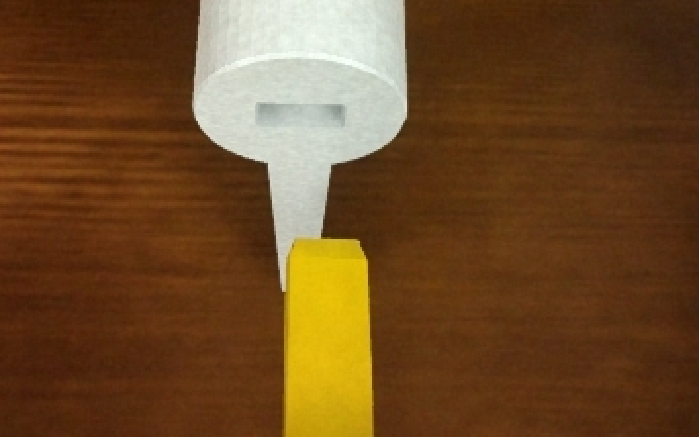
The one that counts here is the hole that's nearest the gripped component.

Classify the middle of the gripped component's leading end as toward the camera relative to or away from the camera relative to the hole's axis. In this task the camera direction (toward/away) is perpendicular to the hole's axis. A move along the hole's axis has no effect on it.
Toward

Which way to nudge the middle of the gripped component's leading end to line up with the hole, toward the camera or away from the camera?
Away

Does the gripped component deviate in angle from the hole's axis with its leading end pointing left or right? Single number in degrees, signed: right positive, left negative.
-1

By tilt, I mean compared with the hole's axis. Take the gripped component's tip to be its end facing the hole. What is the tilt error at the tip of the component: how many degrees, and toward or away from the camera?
10° away from the camera

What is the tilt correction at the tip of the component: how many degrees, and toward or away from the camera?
10° toward the camera
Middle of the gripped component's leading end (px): [325, 240]
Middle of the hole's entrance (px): [300, 115]
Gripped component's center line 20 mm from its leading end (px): [328, 424]
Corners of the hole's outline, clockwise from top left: [254, 102], [346, 104], [344, 128], [255, 126]
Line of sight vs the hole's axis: 59°
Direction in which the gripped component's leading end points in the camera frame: [-0.03, -0.77, 0.64]
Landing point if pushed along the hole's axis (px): [327, 81]
